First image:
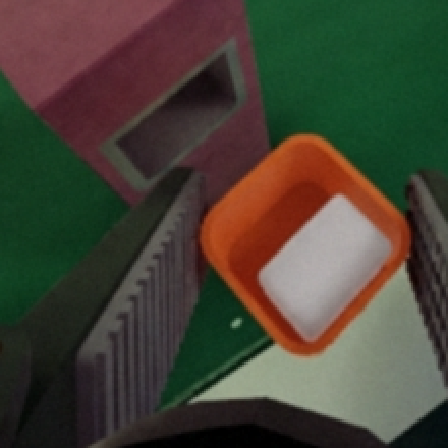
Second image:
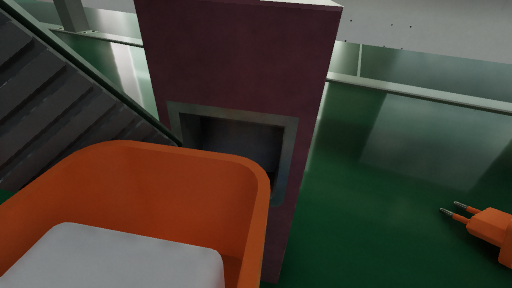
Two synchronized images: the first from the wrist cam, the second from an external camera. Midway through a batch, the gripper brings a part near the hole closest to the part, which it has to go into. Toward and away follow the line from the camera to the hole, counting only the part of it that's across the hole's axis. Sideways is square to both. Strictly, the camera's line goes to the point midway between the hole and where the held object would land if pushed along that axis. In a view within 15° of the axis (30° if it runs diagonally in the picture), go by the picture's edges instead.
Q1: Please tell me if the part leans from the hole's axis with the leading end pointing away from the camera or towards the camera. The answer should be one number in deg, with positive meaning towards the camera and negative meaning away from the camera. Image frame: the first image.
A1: 0.4

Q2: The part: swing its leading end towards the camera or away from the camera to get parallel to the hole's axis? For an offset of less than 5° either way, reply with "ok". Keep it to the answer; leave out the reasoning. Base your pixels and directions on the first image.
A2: ok

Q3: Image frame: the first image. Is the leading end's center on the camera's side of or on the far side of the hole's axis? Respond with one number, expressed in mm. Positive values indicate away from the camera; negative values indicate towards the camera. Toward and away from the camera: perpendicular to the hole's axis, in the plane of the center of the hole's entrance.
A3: -11.0

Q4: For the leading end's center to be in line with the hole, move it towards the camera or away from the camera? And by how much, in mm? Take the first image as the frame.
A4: Away, 11.0 mm

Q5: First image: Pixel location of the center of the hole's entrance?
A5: (184, 120)

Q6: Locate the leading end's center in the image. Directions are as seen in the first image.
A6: (254, 194)

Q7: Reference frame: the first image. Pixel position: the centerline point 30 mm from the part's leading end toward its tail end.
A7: (351, 300)

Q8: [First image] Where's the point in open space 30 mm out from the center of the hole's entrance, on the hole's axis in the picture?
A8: (261, 204)

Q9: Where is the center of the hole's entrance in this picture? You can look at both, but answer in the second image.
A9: (231, 160)

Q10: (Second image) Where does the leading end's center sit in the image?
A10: (192, 207)

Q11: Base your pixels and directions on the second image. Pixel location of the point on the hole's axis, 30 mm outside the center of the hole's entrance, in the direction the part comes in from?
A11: (199, 238)

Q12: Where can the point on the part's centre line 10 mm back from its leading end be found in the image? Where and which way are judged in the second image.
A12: (170, 250)

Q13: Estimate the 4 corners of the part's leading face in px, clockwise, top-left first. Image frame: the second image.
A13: (109, 137), (259, 158), (252, 257), (149, 238)

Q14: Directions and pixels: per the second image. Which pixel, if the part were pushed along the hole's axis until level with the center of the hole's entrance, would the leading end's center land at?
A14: (228, 134)

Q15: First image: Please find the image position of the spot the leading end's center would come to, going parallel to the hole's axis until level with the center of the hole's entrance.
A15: (173, 106)
